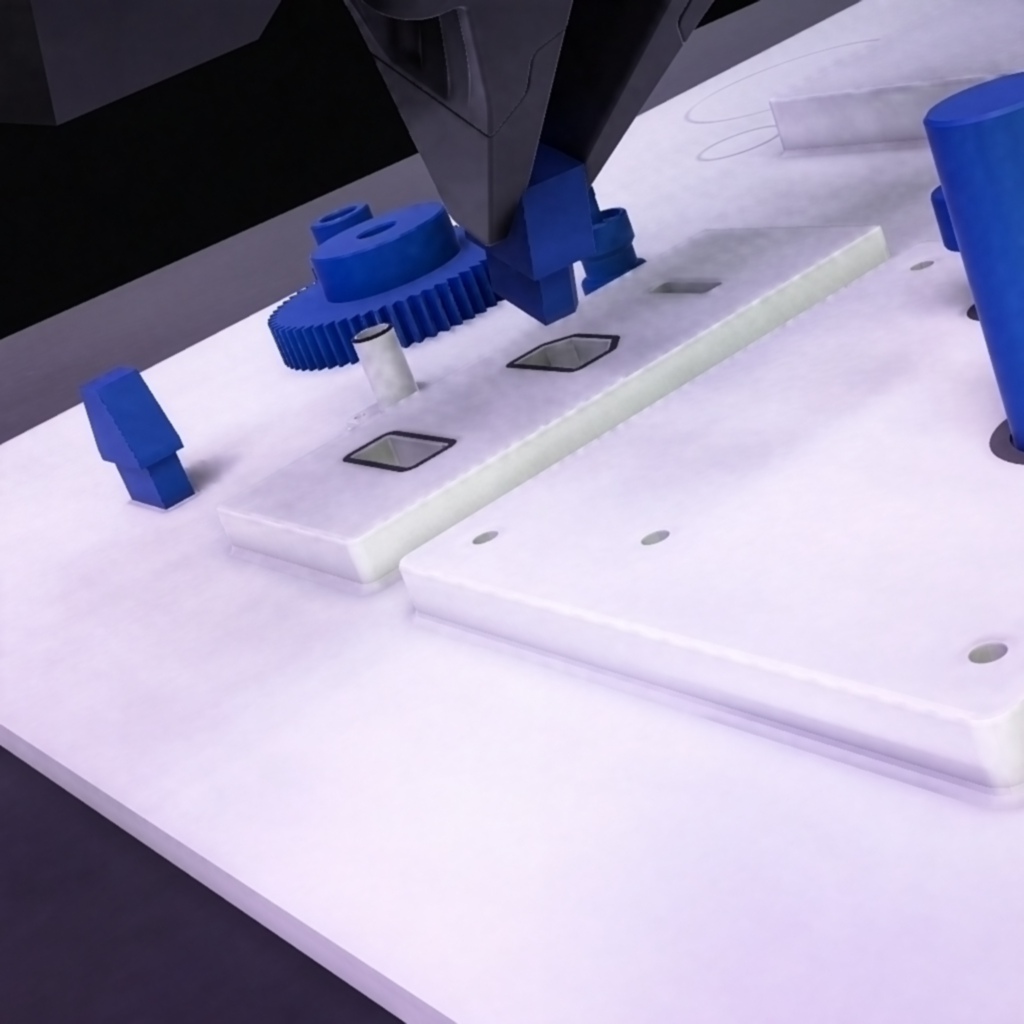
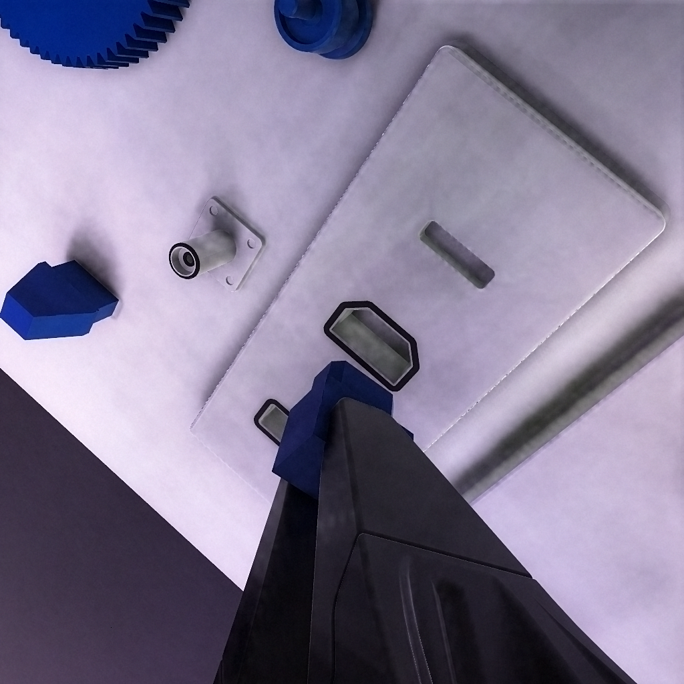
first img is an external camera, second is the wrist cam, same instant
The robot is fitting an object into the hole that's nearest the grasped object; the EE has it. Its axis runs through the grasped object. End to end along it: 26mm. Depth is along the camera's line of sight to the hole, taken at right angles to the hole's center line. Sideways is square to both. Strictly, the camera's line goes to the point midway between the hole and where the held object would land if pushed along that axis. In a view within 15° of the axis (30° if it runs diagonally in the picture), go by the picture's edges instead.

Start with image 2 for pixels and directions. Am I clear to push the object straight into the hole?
Not yet. Swing the object's back end 19 deg left, pivoting on its leading end. Move the object 3.8 mm left and 4.2 mm towards the camera. Then slide it straight in.
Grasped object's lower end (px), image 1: [538, 299]
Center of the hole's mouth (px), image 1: [568, 351]
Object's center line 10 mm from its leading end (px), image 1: [529, 246]
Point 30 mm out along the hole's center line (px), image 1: [508, 190]
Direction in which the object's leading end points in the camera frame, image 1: [0.14, 0.80, 0.59]
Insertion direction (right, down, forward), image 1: [0.35, 0.87, 0.34]
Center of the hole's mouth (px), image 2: [374, 342]
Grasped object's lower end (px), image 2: [357, 388]
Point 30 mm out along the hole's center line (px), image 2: [316, 404]
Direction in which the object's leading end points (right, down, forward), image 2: [0.12, -0.55, 0.82]
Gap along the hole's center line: 12.0 mm
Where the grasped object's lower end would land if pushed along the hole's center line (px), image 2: [377, 365]
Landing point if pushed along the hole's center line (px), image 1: [562, 363]
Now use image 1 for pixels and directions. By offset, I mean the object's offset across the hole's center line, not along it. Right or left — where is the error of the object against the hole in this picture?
Left
